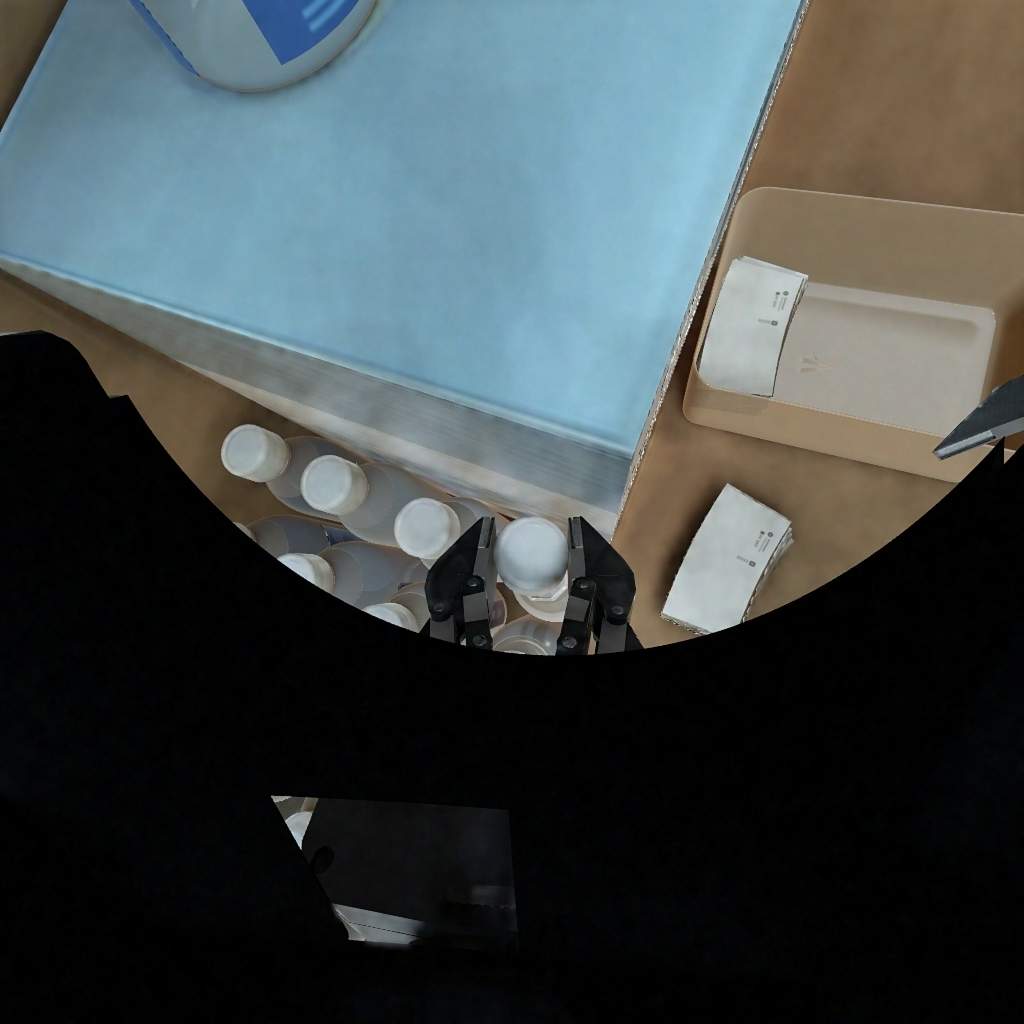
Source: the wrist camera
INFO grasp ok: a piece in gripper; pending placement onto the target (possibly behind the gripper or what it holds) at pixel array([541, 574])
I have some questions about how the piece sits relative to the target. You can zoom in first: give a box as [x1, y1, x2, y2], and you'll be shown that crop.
[490, 490, 610, 610]
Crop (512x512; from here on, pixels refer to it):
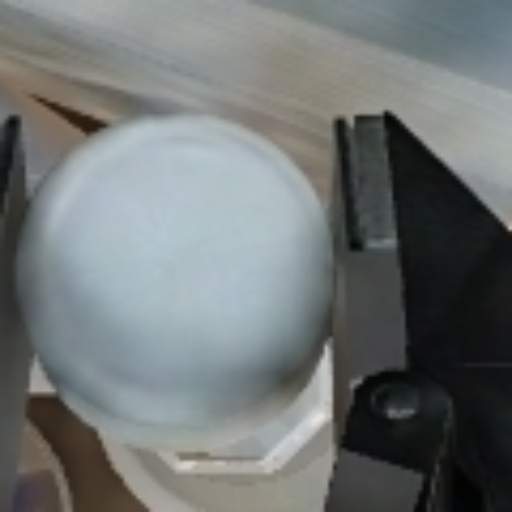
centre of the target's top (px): [220, 361]
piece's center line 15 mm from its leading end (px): [174, 266]
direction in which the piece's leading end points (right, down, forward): [0.07, 0.31, 0.95]
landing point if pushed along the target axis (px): [203, 307]
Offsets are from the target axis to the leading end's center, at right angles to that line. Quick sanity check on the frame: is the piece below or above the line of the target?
Above
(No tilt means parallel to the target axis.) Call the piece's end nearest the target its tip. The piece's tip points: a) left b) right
a
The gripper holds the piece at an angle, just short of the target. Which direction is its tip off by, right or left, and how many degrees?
Left, 7 degrees
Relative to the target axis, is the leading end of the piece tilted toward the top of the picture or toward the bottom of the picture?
down
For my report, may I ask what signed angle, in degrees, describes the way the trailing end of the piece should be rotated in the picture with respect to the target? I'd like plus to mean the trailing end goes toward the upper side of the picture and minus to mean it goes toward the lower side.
-9°
